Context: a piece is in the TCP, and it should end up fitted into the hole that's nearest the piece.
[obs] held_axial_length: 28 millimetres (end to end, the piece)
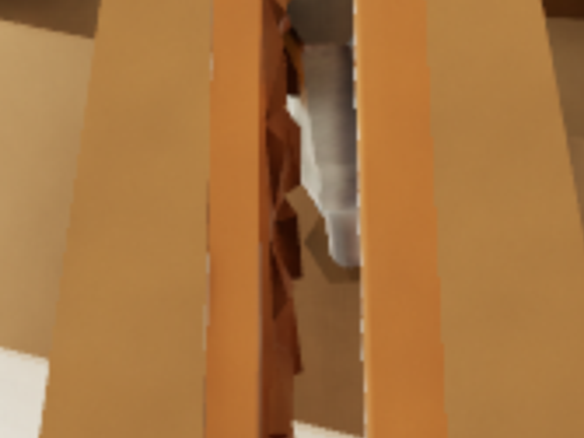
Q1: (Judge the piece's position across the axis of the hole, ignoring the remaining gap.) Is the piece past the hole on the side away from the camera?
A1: No
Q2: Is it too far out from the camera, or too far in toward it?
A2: Too far in toward the camera, 2.9 mm.
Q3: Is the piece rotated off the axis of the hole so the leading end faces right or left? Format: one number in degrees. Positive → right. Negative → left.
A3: -3.6
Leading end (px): [350, 251]
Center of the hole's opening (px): [352, 240]
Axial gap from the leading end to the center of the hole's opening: 6.0 mm
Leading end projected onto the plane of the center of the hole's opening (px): [360, 289]
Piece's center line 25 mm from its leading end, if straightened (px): [296, 52]
